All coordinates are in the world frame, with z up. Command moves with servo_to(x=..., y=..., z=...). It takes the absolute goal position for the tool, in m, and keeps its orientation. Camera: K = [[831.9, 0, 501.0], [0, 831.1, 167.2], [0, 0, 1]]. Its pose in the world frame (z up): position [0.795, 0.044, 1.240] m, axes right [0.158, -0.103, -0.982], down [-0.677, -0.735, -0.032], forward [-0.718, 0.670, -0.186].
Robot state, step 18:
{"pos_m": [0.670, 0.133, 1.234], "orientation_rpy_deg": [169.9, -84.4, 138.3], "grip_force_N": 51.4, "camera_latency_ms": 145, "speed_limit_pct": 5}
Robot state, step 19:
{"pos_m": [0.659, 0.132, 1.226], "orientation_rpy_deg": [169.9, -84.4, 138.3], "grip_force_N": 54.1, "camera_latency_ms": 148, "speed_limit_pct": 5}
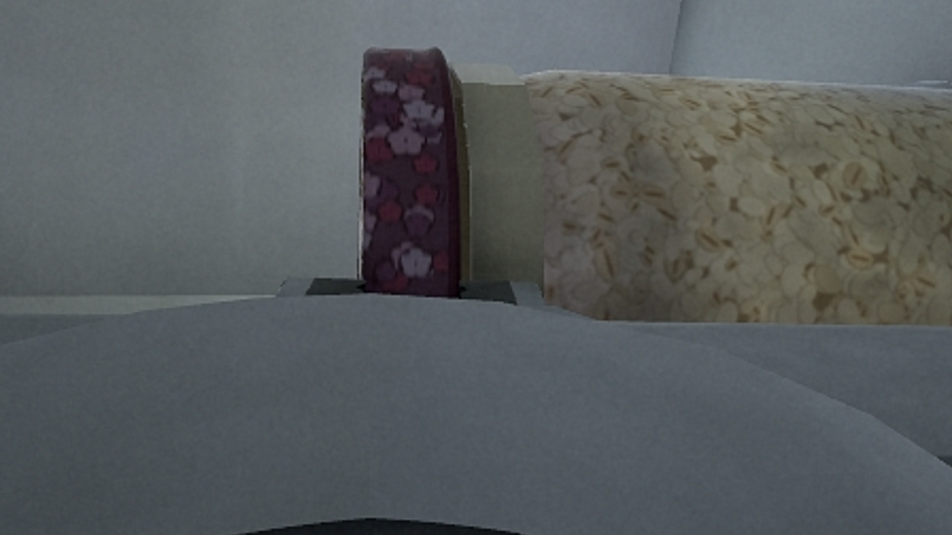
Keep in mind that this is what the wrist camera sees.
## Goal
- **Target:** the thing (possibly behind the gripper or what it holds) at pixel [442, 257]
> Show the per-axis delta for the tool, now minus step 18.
[-0.011, -0.001, -0.008]
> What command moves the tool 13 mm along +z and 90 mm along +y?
servo_to(x=0.659, y=0.222, z=1.239)
